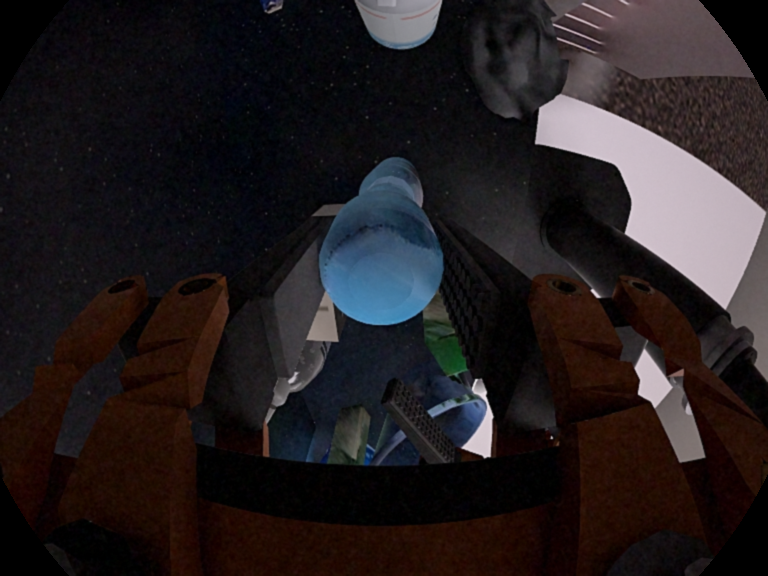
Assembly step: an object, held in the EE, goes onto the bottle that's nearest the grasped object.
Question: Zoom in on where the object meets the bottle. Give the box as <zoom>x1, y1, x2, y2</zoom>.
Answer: <zoom>300, 120, 510, 330</zoom>
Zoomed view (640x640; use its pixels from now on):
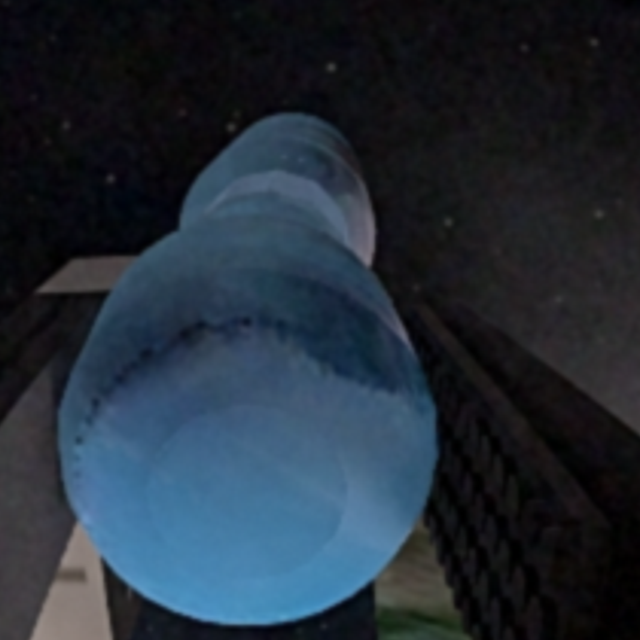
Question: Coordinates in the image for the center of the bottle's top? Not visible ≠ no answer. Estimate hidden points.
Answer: (265, 276)
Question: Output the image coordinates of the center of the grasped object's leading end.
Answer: (248, 367)
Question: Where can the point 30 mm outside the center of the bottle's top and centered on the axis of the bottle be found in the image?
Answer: (251, 322)
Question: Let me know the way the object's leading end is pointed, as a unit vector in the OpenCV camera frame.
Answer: [0.00, -0.50, 0.86]
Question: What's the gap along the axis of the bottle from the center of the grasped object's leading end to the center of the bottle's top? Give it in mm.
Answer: Hard to tell when looking along the axis: probably 46 to 64 mm. A look from the side would settle it.
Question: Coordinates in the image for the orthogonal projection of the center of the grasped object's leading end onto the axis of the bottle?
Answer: (230, 395)
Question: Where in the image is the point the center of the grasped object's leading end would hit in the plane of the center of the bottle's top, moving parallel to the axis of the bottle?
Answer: (277, 257)
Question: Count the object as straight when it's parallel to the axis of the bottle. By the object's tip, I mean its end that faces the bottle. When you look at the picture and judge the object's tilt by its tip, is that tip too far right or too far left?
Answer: The tip is too far left.
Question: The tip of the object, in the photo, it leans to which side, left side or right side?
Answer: left
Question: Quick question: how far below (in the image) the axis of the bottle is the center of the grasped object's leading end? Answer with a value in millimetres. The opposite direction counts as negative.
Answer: -3.8
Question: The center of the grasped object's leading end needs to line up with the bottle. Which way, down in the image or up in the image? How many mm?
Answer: Down, 3.8 mm
